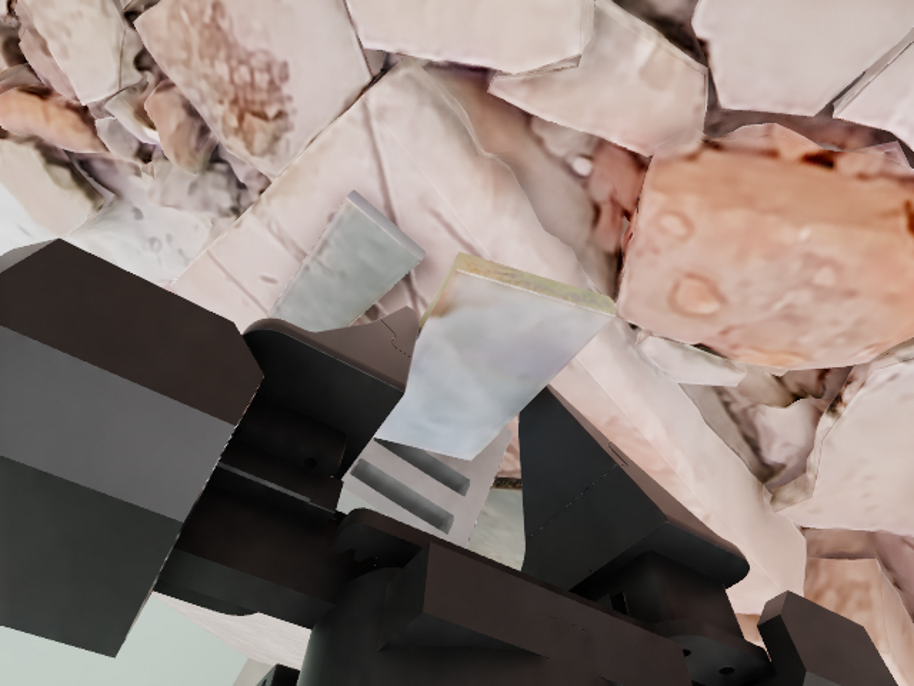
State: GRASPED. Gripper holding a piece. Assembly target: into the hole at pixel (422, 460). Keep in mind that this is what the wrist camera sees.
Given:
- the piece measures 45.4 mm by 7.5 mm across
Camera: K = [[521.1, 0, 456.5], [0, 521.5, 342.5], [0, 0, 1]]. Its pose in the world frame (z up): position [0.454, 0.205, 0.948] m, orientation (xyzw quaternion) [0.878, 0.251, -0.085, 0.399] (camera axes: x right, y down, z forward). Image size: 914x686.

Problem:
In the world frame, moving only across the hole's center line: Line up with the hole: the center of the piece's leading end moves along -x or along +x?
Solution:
+x

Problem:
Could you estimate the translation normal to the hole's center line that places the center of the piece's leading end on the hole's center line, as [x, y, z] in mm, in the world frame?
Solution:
[7.2, 0.0, -4.0]

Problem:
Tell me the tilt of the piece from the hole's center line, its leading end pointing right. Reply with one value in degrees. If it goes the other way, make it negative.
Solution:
1

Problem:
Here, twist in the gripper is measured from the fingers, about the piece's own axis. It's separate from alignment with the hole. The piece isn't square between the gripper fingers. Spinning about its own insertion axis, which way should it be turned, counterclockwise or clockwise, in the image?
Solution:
clockwise

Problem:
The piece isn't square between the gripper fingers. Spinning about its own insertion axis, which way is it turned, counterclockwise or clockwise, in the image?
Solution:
counterclockwise

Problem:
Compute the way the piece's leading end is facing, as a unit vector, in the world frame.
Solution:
[0.01, -1.00, -0.03]

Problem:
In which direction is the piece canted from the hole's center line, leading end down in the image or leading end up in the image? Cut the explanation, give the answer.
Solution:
Up

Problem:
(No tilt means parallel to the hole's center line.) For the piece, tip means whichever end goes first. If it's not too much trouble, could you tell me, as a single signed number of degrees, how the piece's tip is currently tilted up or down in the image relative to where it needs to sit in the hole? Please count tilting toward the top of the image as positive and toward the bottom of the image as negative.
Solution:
+2°

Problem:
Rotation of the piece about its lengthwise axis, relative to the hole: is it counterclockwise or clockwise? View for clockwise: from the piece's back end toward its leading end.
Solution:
Counterclockwise

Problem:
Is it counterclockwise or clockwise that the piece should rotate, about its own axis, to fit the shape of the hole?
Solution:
Clockwise
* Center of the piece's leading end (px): (419, 440)
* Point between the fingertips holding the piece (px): (476, 355)
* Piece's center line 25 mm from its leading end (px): (439, 412)
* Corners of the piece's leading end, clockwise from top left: (364, 418), (472, 445), (471, 461), (361, 435)
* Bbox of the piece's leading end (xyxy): [361, 418, 472, 461]
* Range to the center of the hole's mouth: 23.0 cm
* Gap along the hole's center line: 19.7 mm
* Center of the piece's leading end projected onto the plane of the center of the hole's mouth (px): (404, 459)
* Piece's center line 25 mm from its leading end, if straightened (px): (441, 411)
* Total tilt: 2 degrees
